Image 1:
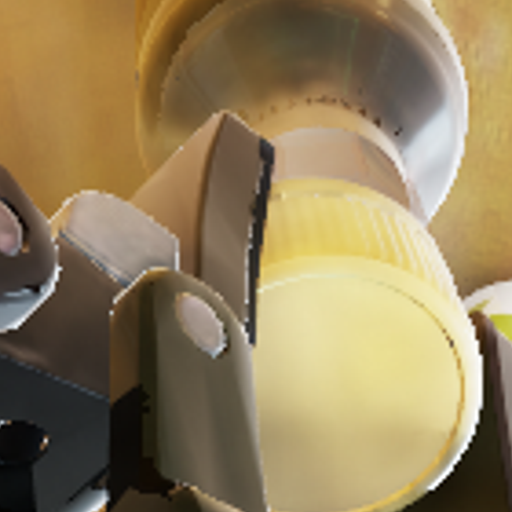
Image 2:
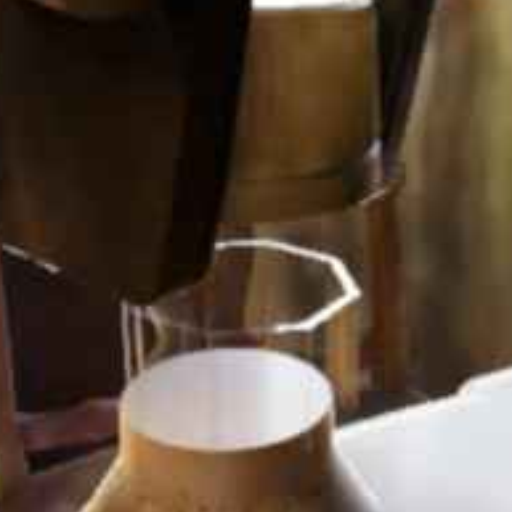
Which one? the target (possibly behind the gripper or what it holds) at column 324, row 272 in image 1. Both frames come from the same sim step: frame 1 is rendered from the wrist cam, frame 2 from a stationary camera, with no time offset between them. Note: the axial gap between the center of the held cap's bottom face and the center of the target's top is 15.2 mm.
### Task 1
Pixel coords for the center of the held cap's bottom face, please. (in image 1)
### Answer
(301, 314)

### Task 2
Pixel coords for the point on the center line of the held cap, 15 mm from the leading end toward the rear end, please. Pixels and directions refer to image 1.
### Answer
(314, 379)

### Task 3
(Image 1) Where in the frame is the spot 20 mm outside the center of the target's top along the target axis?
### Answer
(339, 349)

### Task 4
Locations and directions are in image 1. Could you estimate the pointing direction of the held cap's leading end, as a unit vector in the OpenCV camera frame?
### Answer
[0.03, -0.38, 0.93]

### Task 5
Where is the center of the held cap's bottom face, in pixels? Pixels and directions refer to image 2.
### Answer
(225, 172)

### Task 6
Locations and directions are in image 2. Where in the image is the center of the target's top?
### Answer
(240, 283)

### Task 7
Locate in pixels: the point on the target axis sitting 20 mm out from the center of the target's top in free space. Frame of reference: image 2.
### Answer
(238, 120)

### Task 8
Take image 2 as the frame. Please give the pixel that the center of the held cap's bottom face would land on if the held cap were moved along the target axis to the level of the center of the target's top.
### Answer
(228, 297)

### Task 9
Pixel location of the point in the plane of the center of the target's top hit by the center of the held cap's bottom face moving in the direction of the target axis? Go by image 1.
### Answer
(294, 258)

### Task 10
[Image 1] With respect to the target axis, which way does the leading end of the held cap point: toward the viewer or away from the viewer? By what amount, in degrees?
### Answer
0°

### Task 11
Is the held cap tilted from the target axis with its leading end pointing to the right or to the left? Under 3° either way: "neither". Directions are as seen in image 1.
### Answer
neither

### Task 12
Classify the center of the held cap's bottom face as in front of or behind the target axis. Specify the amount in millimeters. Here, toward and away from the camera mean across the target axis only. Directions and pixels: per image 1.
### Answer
2.5 mm in front

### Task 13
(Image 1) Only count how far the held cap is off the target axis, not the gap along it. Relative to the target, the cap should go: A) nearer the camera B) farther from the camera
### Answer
B

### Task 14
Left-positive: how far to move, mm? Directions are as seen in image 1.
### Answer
-3.5 mm

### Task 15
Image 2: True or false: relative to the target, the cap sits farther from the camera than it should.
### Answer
False

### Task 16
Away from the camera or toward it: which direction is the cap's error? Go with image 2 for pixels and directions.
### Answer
Toward the camera.
